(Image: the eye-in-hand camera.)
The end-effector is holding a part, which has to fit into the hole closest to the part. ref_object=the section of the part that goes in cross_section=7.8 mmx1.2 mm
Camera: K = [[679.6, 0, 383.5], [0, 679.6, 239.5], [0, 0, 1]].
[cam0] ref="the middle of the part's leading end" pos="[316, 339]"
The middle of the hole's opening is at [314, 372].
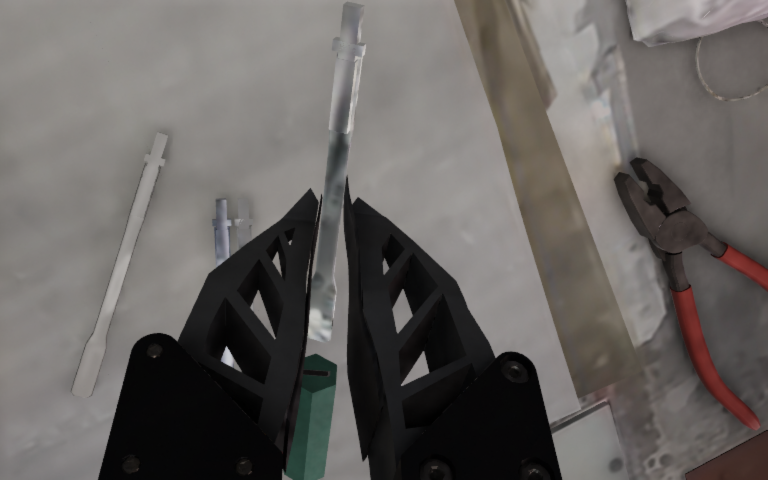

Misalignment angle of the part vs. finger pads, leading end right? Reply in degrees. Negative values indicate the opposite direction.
0
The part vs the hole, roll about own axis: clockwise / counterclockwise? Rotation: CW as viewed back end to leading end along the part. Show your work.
Across its leading end, its midline runs from [304, 335] to [329, 343]
Matched to the hole, that would run from [303, 338] to [330, 341]
So it's rolled about 17° clockwise
Final answer: clockwise
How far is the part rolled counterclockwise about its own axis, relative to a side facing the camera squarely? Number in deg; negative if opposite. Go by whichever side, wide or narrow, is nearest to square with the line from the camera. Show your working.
Across its leading end, its midline runs from [304, 335] to [329, 343]
Square to the camera, that would run from [303, 338] to [330, 341]
So it's rolled about 16° clockwise
Final answer: -16
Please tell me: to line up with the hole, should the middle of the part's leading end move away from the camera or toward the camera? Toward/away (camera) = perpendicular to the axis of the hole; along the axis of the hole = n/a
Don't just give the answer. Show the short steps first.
Leading end at [316, 339], hole at [314, 372]
Gap along the axis ≈ 19.2 mm
Pushed straight in, it lands at [312, 383]
Its miss has a component of 10.4 px toward the camera
Scale that way ≈ 2.57 px/mm
Offset = 10.4 / 2.57 = 4.0 mm
Final answer: away
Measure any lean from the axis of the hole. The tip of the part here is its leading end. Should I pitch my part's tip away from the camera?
Yes.
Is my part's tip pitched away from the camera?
No.
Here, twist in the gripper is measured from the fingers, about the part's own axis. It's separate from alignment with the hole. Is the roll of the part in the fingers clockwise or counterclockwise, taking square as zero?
clockwise
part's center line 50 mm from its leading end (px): [334, 189]
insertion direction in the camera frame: [-0.13, 0.78, 0.62]
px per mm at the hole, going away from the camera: 2.5
